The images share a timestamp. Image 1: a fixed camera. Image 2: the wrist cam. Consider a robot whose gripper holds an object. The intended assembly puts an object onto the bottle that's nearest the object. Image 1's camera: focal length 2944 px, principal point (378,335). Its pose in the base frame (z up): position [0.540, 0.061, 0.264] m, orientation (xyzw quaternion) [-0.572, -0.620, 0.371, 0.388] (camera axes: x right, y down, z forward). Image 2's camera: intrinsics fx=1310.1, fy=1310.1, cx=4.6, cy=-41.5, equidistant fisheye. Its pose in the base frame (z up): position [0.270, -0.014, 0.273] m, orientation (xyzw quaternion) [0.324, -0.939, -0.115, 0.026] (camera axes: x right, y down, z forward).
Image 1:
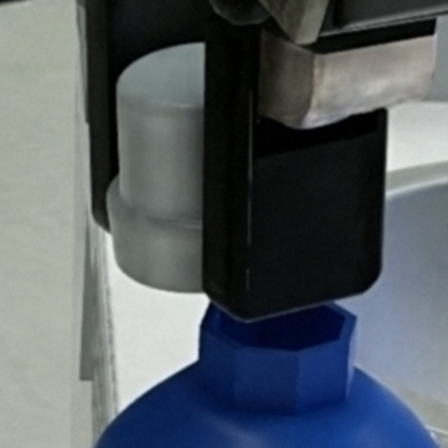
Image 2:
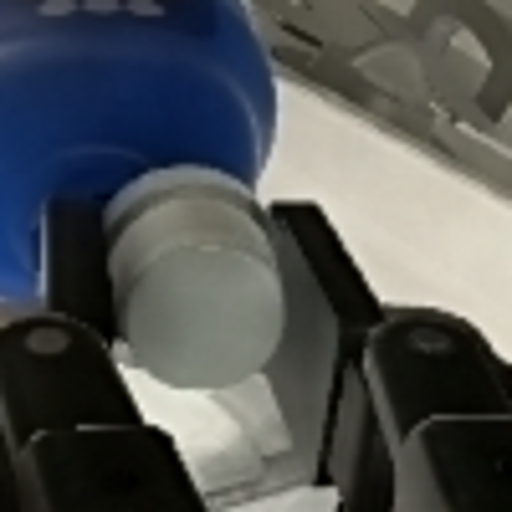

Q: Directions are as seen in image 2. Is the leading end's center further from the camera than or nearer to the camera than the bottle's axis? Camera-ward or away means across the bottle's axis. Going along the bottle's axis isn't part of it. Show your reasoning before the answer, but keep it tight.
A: Image 2: leading end at (182,256), bottle at (101,254)
Image 1: leading end at (215,247), bottle at (278,320)
Let g be the gap along the axis, d the offset away from image 2's camera, and s the offset to the right in image 2
s ≈ 10.7 mm
In image 2 it looks 1.4 mm out along the axis: 0.45 g + 0.89 d - 0.06 s = 1.4
In image 1 it looks 8.6 mm out along the axis: 0.91 g + 0.3 d + 0.3 s = 8.6
Solving: g = 6.2 mm, d = -0.8 mm
Final answer: Nearer
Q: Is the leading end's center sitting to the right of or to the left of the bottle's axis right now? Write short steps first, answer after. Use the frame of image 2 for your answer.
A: Leading end at (182,256), bottle at (101,254)
Gap along the axis ≈ 6.3 mm
Pushed straight on, it lands at (177,236)
Its miss has a component of 78.4 px to the right
Scale that way ≈ 7.36 px/mm
Offset = 78.4 / 7.36 = 10.7 mm
Final answer: Right
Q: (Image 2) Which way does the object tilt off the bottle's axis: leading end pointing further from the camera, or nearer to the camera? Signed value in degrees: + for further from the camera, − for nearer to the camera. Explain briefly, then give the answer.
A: If it were straight, the object would be seen about 27° from end-on
It's seen about 19° from end-on
Its rear end leans 27 - 19 = 8° nearer to the camera, so its leading end points further from the camera
Final answer: 8
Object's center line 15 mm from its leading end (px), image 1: (203,138)
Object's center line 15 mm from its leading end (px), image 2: (195,294)
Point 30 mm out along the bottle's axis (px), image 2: (112,368)
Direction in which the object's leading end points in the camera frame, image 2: [0.02, -0.08, 1.00]
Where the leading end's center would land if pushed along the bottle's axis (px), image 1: (213,294)
